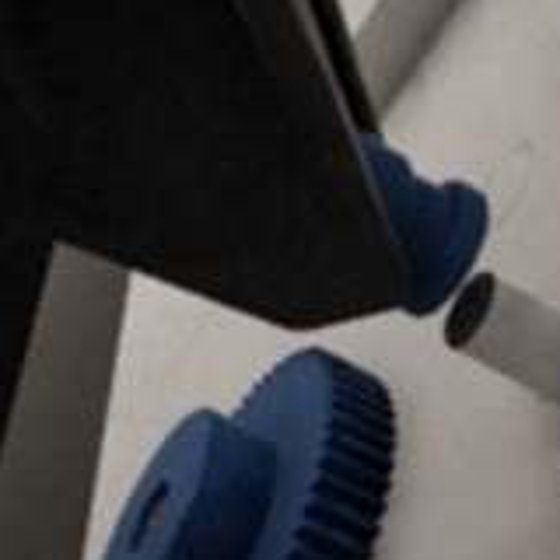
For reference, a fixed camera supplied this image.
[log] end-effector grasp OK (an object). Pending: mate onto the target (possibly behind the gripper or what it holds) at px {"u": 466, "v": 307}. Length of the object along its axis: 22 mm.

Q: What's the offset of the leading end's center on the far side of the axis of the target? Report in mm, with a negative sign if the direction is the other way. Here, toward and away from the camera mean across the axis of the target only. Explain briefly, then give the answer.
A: Leading end at x=450, y=255, target at x=466, y=307
Gap along the axis ≈ 3.2 mm
Pushed straight on, it lands at x=476, y=270
Its miss has a component of 8.5 px further from the camera
Scale that way ≈ 3.61 px/mm
Offset = 8.5 / 3.61 = 2.4 mm
Final answer: 2.4
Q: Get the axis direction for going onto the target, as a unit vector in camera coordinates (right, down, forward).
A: [0.86, 0.48, 0.19]
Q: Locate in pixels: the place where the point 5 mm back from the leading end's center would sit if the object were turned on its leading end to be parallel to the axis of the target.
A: x=408, y=232
